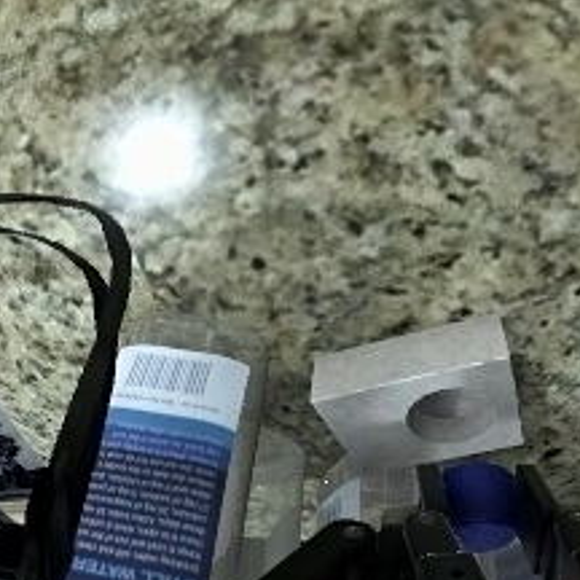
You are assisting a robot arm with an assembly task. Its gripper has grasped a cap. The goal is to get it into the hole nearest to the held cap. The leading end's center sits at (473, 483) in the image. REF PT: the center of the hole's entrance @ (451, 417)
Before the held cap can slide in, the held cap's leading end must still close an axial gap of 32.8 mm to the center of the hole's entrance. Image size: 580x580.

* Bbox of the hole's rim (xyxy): [406, 388, 496, 443]
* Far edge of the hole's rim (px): (455, 443)
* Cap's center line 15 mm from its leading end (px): (476, 521)
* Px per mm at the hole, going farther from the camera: 1.5
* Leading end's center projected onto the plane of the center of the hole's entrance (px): (463, 410)
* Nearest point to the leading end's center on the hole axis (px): (459, 489)
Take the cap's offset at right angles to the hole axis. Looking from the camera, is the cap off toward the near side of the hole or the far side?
Near side
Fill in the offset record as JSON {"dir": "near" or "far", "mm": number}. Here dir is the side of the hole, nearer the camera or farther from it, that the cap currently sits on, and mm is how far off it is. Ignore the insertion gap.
{"dir": "near", "mm": 3.8}
